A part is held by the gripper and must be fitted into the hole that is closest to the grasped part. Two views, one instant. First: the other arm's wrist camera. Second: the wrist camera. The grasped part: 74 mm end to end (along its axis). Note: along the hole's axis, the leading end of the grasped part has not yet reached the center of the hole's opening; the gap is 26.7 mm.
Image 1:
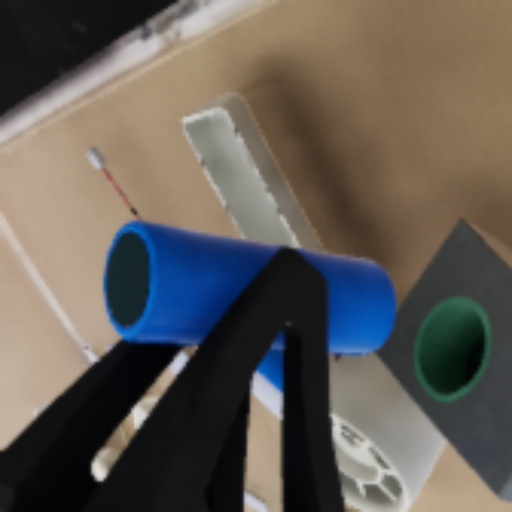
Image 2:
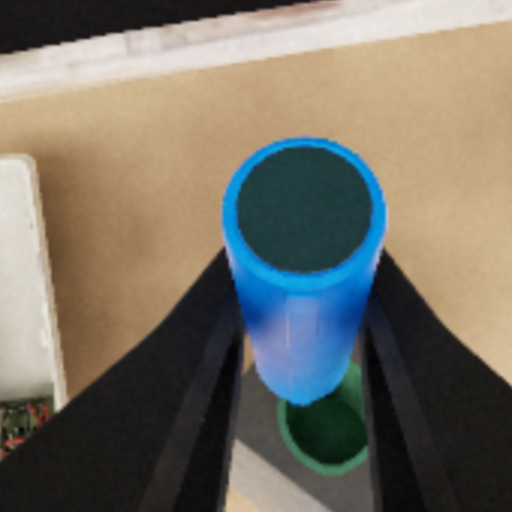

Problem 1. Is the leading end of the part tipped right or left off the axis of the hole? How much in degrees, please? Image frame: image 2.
Left, 1°
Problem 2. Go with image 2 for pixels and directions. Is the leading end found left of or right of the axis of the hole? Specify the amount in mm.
Left, 8 mm
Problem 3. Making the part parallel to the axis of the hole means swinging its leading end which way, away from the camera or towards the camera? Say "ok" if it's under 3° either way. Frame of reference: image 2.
Towards
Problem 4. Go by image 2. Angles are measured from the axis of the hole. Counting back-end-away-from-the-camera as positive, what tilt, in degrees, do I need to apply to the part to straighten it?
13 degrees
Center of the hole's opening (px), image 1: (451, 348)
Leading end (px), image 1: (367, 307)
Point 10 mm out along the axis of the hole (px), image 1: (428, 338)
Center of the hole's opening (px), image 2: (330, 411)
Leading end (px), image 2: (302, 349)
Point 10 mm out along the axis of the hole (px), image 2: (332, 393)
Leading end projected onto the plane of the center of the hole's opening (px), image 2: (301, 401)
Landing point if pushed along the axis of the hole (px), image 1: (432, 338)
